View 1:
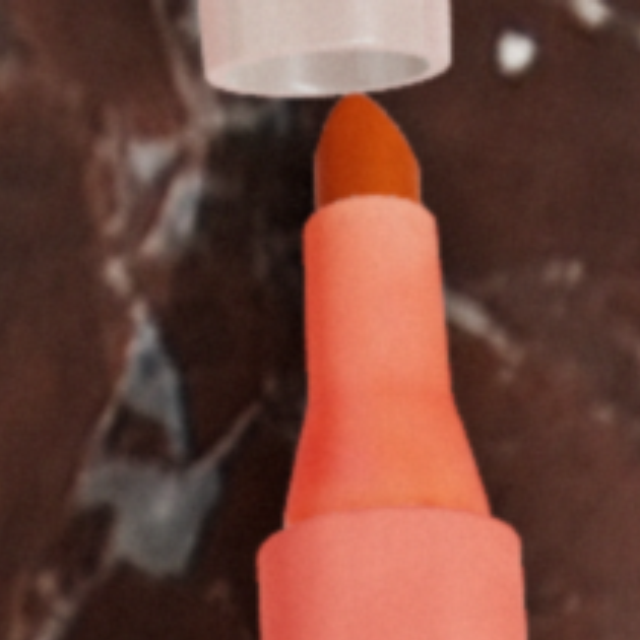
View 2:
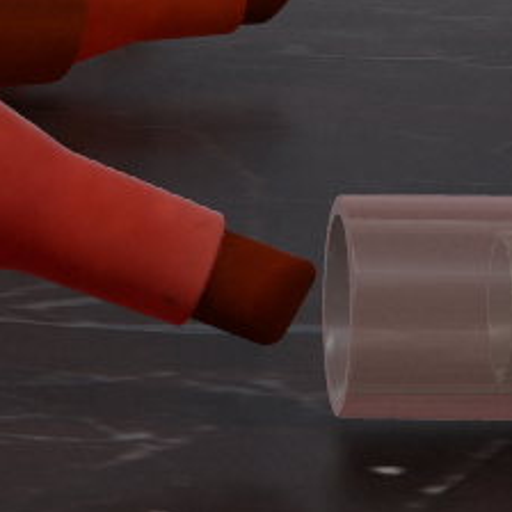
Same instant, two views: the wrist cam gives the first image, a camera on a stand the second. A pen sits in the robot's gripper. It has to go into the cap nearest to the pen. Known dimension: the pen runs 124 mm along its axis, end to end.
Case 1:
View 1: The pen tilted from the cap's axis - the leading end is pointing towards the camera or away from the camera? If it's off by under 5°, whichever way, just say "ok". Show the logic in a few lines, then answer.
If it were straight, the pen would be seen about 80° from end-on
It's seen about 60° from end-on
Its rear end leans 80 - 60 = 20° towards the camera, so its leading end points away from the camera
Answer: Away

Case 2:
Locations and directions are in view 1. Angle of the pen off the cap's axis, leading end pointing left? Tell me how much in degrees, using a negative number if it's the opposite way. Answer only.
0

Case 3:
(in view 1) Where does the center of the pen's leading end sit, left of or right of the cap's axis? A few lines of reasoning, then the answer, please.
Leading end at (362, 113), cap at (328, 72)
Gap along the axis ≈ 2.4 mm
Pushed straight in, it lands at (360, 69)
Its miss has a component of 32.4 px right
Scale that way ≈ 17.26 px/mm
Offset = 32.4 / 17.26 = 1.9 mm
Answer: Right

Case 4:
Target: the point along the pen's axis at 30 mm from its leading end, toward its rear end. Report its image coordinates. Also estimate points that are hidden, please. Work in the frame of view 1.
(392, 613)

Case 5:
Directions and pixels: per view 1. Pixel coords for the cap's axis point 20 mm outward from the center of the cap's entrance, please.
(350, 427)

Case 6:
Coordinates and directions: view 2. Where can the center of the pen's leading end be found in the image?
(303, 309)

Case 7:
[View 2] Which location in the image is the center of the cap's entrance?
(337, 306)

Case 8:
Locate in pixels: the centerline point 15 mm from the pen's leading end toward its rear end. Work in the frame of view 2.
(83, 225)

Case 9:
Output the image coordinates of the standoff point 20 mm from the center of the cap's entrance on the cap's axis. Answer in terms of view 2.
(22, 305)

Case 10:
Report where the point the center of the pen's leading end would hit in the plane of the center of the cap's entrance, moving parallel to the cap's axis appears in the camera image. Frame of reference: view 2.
(340, 309)
